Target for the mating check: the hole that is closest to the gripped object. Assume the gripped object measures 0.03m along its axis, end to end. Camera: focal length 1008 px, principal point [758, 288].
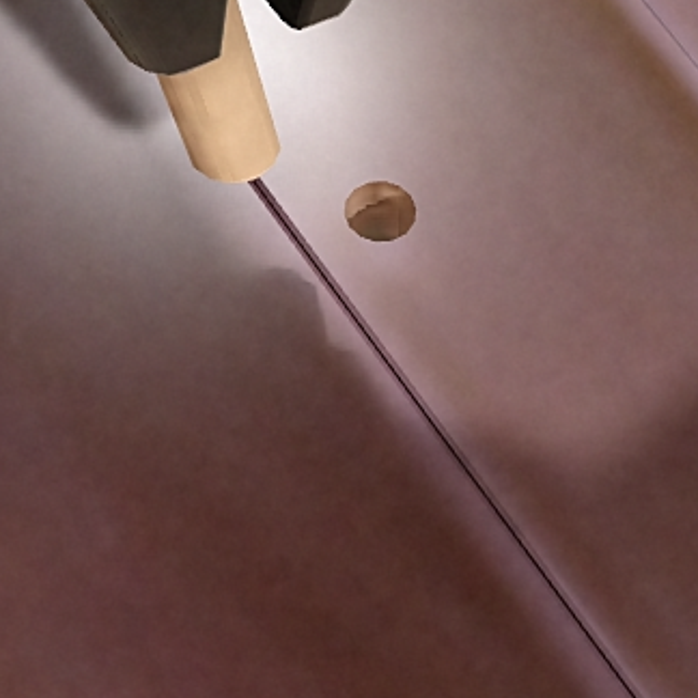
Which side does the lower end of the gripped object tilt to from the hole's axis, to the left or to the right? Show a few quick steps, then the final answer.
Lower end at [237, 157]
10 mm back along its center line: [199, 44]
If it were straight, that would be at [217, 74]
The difference has a component of 16.8 px to the left
At about 18.7 px/mm, that's 16.8 / 18.7 = 0.9 mm
Its tail end leans asin(0.9 / 10) = 5° that way, so its lower end points to the right
=> Right
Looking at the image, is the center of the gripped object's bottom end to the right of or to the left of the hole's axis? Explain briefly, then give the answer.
Lower end at [237, 157], hole at [380, 211]
Gap along the axis ≈ 9.6 mm
Pushed straight in, it lands at [253, 219]
Its miss has a component of 127.8 px to the left
Scale that way ≈ 13.85 px/mm
Offset = 127.8 / 13.85 = 9.2 mm
=> Left
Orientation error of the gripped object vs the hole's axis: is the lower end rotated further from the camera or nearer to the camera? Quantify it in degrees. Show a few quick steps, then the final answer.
Lower end at [237, 157]
10 mm back along its center line: [199, 44]
If it were straight, that would be at [217, 74]
The difference has a component of 33.5 px further from the camera
At about 14.06 px/mm, that's 33.5 / 14.06 = 2.4 mm
Its tail end leans asin(2.4 / 10) = 14° that way, so its lower end points nearer to the camera
=> Nearer, 14 deg
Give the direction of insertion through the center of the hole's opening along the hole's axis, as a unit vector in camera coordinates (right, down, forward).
[-0.33, 0.38, 0.86]
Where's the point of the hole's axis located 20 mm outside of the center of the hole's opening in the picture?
[381, 68]
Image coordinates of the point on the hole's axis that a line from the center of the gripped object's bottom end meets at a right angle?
[380, 151]
